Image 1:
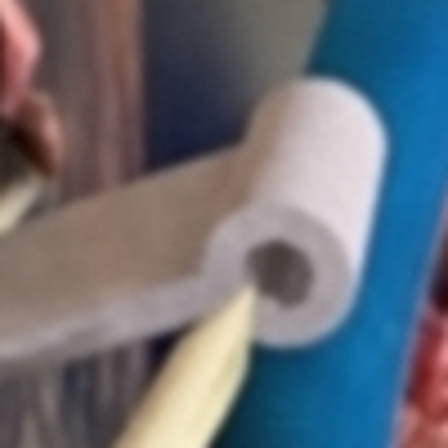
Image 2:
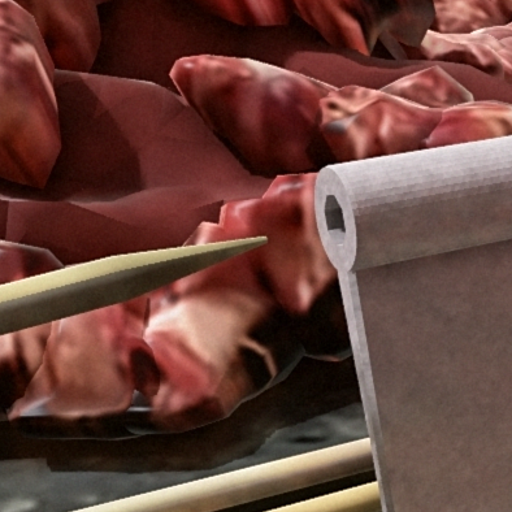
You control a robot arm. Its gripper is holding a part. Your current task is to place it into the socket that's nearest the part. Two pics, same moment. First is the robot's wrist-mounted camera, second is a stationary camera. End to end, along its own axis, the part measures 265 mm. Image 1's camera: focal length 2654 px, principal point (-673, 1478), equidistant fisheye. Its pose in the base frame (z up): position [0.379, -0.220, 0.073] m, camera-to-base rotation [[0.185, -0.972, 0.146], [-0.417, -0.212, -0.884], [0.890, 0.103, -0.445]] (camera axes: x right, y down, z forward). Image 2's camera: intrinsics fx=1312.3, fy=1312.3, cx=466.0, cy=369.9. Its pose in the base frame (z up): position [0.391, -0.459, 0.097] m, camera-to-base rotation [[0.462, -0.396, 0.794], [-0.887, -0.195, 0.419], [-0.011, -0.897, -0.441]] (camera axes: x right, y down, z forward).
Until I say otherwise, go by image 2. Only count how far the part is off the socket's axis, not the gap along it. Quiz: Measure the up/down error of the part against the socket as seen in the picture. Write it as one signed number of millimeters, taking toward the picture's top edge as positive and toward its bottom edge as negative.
-0.7 mm
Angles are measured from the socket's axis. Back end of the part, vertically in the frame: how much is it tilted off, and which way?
4°, down
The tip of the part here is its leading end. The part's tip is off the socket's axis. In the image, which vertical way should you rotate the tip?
Down
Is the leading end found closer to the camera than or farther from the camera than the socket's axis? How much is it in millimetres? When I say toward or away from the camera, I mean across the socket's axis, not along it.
1.6 mm farther
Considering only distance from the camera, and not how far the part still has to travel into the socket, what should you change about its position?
Move it closer to the camera
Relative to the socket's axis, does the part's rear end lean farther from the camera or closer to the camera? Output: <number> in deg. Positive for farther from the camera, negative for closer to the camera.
+1
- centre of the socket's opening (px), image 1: (278, 275)
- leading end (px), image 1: (250, 291)
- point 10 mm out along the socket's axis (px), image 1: (265, 318)
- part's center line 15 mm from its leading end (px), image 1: (210, 361)
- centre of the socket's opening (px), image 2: (334, 220)
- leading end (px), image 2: (266, 239)
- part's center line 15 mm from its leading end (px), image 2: (129, 276)
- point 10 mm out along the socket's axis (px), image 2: (246, 236)
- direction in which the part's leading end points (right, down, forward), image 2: [0.88, -0.29, 0.38]
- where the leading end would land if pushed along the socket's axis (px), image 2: (330, 227)
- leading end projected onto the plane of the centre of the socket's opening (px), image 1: (260, 259)
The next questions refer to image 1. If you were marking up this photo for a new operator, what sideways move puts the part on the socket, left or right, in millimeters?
Right, 1.6 mm
